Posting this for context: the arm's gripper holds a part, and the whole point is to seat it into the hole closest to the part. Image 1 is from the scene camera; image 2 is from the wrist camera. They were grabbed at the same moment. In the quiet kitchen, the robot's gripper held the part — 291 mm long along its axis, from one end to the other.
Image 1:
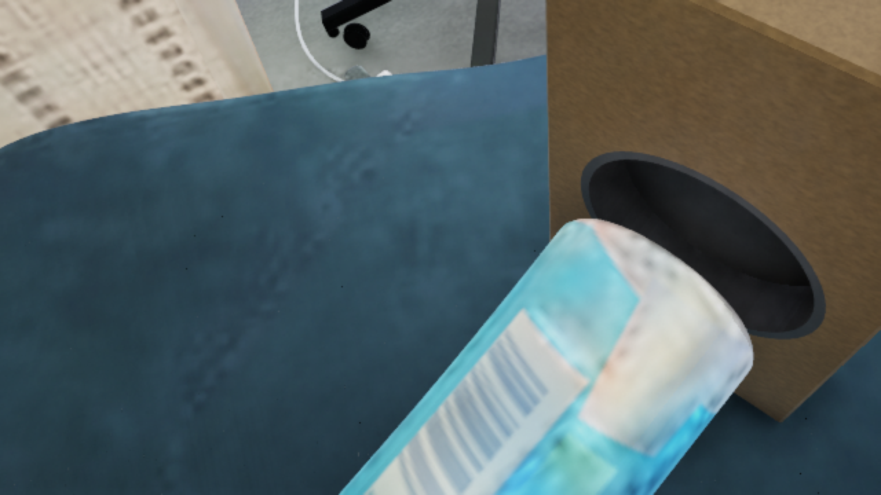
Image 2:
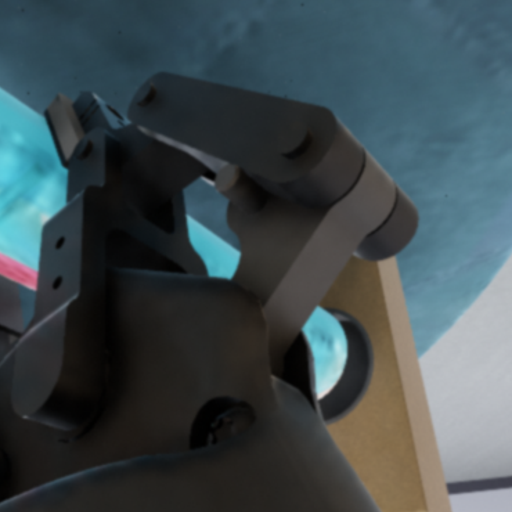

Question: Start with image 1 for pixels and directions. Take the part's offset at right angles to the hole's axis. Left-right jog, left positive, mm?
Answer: -1 mm
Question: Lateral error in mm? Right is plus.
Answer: -1 mm
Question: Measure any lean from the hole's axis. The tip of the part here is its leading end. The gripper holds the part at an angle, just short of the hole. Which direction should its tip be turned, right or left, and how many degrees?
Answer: Left, 2 degrees
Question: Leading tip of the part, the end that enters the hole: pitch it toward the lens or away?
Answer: Away
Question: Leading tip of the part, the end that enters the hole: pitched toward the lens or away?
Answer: Toward the lens
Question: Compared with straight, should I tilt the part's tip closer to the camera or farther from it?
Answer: Farther from the camera.
